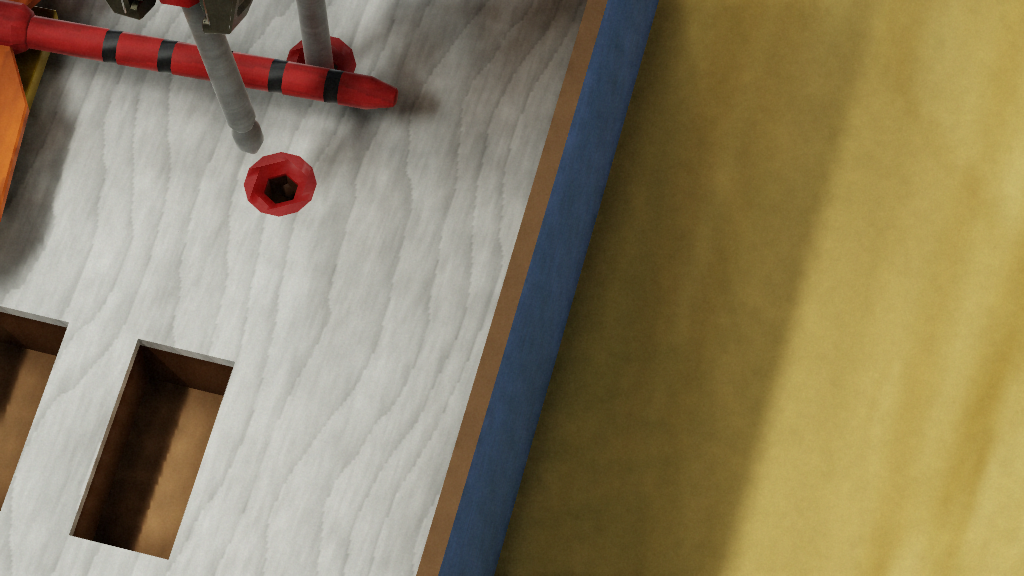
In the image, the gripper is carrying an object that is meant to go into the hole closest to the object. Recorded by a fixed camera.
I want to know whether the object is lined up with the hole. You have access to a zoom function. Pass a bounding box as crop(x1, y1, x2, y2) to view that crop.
crop(140, 40, 390, 290)
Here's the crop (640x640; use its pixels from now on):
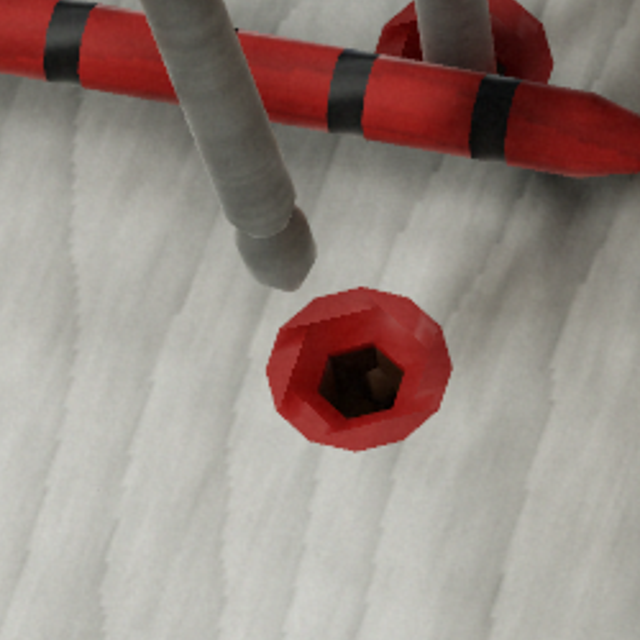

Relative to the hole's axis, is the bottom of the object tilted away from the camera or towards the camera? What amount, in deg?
5° towards

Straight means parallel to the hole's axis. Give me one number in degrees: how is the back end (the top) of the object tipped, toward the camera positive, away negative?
-5°

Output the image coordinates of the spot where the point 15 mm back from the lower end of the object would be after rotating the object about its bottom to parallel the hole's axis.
(264, 142)

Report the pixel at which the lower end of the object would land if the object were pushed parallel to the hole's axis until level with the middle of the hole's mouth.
(309, 385)

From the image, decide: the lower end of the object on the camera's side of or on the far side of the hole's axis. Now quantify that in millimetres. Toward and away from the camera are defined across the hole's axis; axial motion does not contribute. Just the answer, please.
0 mm

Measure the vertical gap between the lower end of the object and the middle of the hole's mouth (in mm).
12

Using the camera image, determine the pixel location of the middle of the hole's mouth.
(358, 368)

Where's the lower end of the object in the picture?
(290, 281)

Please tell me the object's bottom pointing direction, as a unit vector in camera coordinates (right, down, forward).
[0.14, 0.50, 0.85]
